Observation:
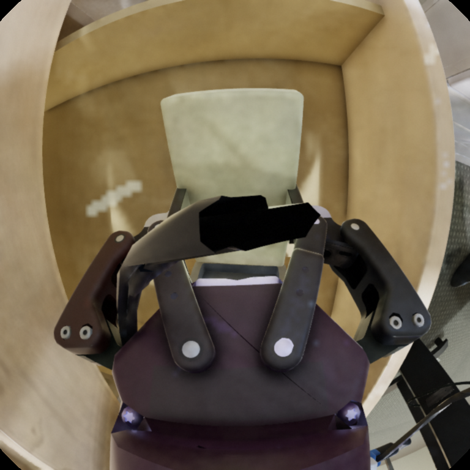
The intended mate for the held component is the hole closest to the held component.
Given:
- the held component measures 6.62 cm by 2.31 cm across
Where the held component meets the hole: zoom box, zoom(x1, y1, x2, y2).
zoom(90, 30, 370, 310)
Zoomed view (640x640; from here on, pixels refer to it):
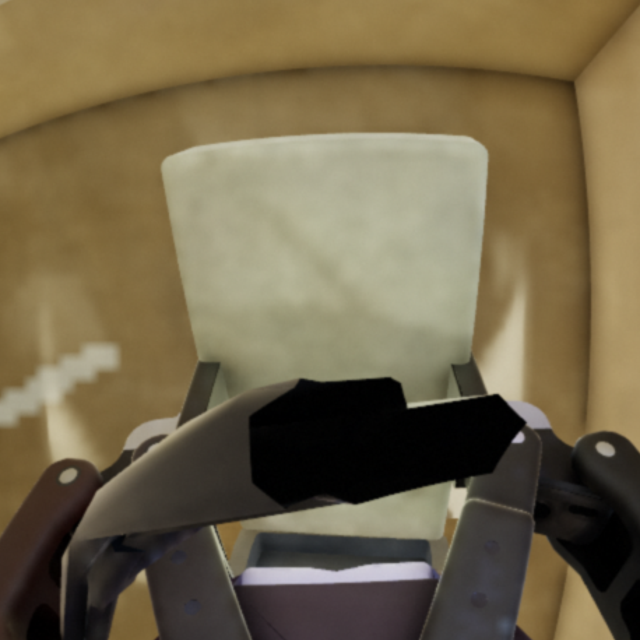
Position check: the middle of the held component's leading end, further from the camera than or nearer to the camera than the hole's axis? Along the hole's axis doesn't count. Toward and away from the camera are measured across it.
further
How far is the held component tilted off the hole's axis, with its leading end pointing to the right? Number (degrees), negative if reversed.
0.0
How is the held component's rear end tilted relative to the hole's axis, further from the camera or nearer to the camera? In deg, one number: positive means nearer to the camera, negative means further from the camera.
+2.5
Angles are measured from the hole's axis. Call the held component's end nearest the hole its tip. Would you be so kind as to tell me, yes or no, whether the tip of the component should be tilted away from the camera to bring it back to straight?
No
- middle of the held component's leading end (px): x=343, y=511
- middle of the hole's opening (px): x=338, y=561
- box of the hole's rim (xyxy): [241, 531, 432, 592]
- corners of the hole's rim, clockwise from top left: x=255, y=531, x=431, y=539, x=432, y=592, x=241, y=581
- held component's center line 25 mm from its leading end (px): x=340, y=456
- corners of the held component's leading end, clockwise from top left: x=255, y=483, x=439, y=492, x=442, y=542, x=240, y=531
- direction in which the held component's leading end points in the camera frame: [0.05, 0.73, 0.68]
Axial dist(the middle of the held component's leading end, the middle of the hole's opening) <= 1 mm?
no
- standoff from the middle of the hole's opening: 22 mm
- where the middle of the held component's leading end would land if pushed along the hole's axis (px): x=345, y=553
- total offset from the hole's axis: 4 mm
